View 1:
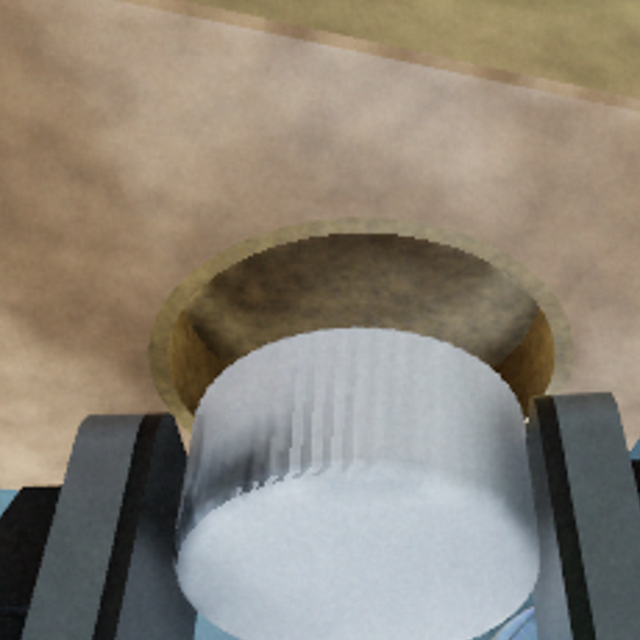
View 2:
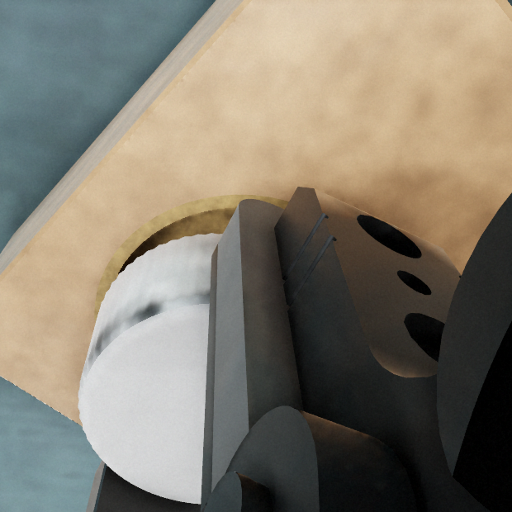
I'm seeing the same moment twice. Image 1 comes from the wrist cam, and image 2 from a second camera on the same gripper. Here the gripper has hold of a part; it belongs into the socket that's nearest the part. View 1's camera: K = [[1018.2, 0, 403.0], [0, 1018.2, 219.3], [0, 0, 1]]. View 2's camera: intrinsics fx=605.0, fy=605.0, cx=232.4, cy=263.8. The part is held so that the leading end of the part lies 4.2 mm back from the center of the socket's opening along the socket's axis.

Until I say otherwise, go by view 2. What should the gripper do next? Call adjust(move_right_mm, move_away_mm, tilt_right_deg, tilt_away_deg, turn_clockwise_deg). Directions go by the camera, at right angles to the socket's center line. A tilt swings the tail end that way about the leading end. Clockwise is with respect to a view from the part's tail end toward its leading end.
adjust(3.1, 2.1, -2, 0, 0)

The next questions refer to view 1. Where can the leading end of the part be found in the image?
[360, 429]

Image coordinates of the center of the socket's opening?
[363, 371]

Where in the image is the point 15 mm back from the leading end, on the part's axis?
[358, 571]

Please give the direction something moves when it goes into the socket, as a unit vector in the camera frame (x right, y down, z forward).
[-0.03, -0.68, 0.73]

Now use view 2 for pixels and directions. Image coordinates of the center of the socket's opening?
[238, 326]

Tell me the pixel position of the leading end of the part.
[216, 332]

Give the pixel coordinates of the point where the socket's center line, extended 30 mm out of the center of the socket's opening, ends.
[243, 502]

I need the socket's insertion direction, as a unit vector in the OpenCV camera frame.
[-0.01, -0.50, 0.87]

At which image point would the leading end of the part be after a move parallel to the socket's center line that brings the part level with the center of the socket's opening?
[216, 314]

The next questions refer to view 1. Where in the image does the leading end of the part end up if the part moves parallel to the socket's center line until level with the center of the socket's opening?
[360, 394]

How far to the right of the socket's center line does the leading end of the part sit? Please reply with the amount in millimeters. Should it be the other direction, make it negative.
-0.3

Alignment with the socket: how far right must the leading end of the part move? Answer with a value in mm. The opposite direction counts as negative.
0.3
